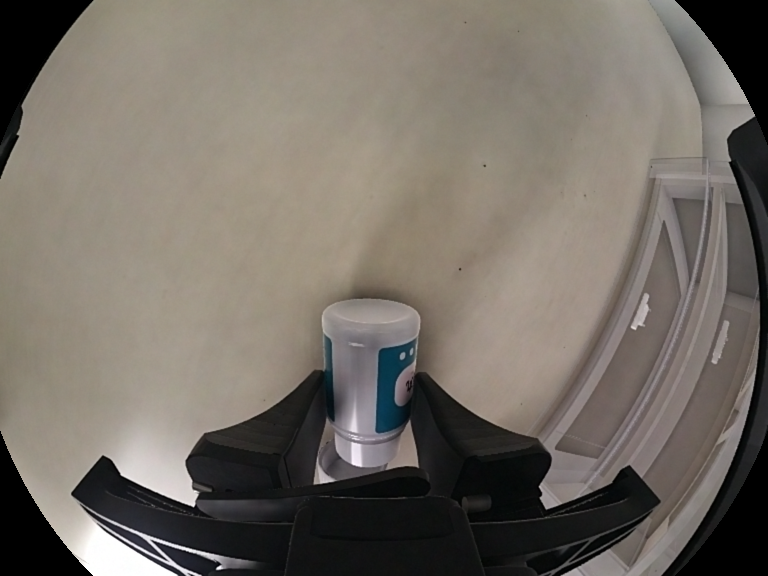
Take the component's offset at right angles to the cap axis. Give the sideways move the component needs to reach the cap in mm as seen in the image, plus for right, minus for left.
-7 mm
